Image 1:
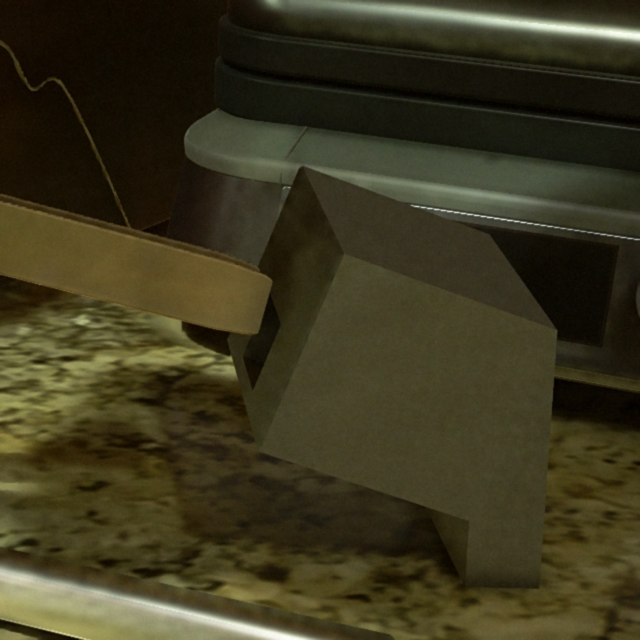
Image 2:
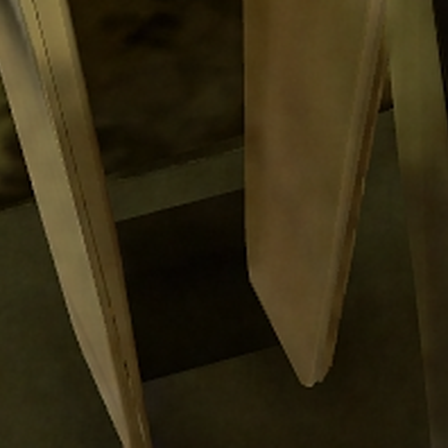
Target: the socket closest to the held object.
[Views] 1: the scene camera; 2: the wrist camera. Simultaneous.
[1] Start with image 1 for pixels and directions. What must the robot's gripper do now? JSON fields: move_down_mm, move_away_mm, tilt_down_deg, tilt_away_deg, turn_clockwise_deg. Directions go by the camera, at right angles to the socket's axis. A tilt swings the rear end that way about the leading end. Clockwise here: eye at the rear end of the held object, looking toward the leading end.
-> {"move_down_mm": 10.0, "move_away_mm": 4.7, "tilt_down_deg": -4, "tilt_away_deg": -2, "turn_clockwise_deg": 11}
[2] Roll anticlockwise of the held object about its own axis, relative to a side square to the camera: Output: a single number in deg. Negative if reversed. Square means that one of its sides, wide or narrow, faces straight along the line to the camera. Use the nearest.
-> -6
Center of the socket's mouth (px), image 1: (261, 340)
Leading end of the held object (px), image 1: (258, 300)
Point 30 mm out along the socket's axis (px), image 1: (158, 305)
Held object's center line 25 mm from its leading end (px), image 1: (169, 277)
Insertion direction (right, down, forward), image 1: [0.91, 0.32, 0.25]
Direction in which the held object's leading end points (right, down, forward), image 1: [0.95, 0.25, 0.21]
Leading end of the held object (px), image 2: (202, 366)
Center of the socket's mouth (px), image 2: (193, 283)
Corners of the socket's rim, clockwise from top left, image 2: (72, 233), (274, 180), (318, 334), (108, 391)
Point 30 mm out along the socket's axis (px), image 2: (190, 228)
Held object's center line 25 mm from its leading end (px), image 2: (198, 310)
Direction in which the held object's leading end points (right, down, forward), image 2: [-0.01, 0.48, 0.88]
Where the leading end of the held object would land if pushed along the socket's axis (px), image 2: (202, 373)
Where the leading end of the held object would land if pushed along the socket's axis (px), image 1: (277, 307)
